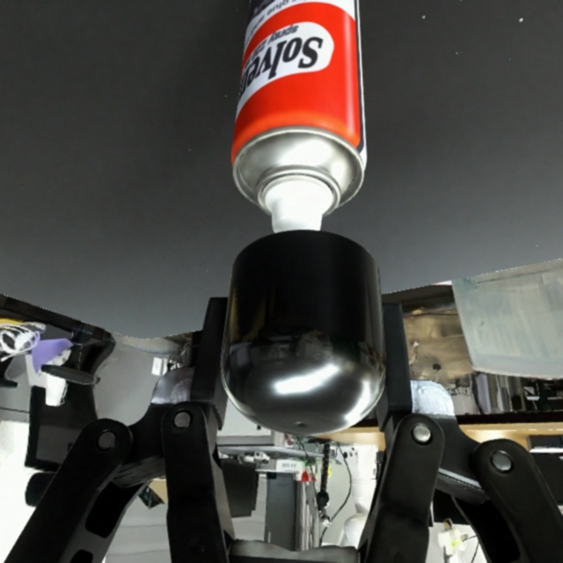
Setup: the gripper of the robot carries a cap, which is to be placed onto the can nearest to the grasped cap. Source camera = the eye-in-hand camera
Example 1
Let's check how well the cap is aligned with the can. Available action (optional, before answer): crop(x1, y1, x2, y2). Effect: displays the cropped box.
crop(110, 170, 430, 490)
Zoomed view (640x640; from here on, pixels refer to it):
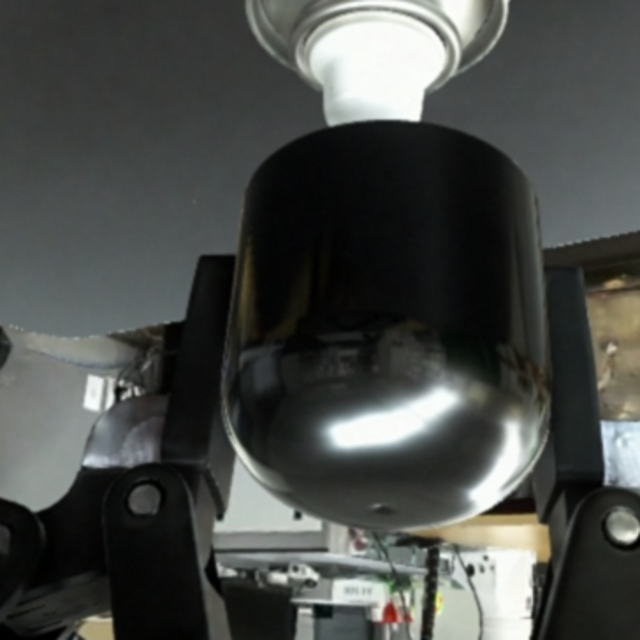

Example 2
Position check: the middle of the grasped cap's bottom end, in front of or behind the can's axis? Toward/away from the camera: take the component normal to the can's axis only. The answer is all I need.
behind

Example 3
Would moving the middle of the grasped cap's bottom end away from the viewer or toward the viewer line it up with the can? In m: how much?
toward, 0.0074 m

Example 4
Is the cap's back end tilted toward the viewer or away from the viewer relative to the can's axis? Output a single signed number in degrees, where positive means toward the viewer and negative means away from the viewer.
11.6

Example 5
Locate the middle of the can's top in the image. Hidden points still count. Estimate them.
(371,120)

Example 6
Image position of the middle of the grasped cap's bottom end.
(388,220)

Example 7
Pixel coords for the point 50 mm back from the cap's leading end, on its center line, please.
(383,493)

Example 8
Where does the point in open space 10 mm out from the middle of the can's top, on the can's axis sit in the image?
(370,168)

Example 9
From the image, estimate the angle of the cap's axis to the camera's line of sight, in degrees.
52.9°

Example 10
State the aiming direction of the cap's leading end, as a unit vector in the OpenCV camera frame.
[0.05, -0.80, 0.60]

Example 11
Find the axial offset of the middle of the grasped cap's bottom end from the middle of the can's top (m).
0.0165 m

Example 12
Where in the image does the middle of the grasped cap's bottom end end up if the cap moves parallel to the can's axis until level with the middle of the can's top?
(390,141)

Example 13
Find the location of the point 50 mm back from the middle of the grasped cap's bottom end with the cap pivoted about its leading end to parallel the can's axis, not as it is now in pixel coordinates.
(381,509)

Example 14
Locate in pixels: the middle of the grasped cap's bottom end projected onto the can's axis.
(369,201)
